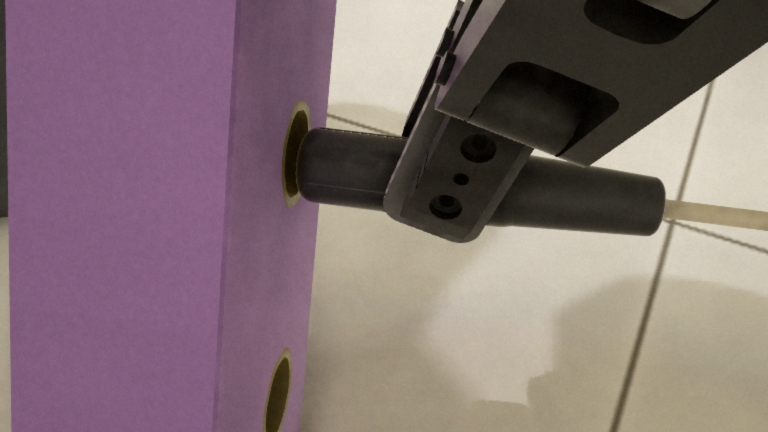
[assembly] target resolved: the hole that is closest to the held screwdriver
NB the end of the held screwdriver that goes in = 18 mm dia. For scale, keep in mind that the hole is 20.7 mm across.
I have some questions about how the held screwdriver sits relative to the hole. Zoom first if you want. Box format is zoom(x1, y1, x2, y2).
zoom(250, 0, 620, 370)
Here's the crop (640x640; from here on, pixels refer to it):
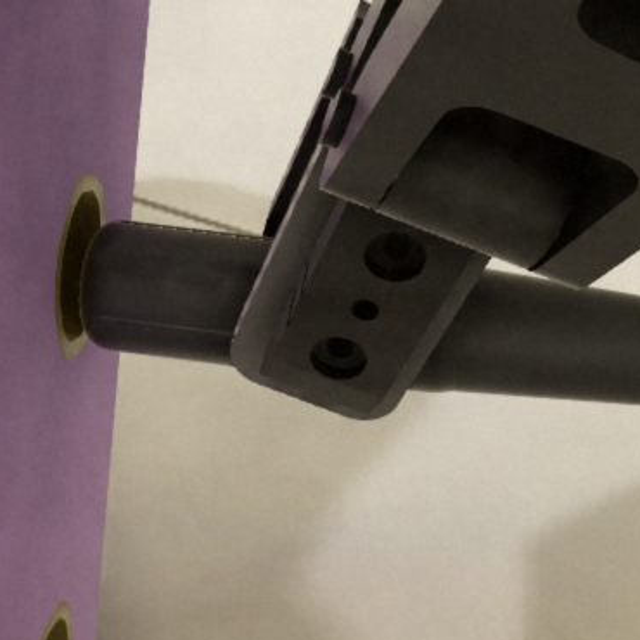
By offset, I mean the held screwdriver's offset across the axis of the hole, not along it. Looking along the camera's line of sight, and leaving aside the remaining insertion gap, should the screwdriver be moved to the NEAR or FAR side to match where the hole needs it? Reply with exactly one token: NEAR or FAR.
NEAR
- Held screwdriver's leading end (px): (90,281)
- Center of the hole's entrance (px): (81,266)
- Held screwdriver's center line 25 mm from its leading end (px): (270,304)
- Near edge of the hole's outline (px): (62,263)
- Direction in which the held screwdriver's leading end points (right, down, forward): [-0.98, -0.13, 0.12]
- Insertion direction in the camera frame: [-0.99, -0.13, 0.11]
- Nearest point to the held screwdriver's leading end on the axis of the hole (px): (87,266)
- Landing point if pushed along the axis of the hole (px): (84,281)
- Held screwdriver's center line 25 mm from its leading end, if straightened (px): (270,304)
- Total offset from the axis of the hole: 3 mm
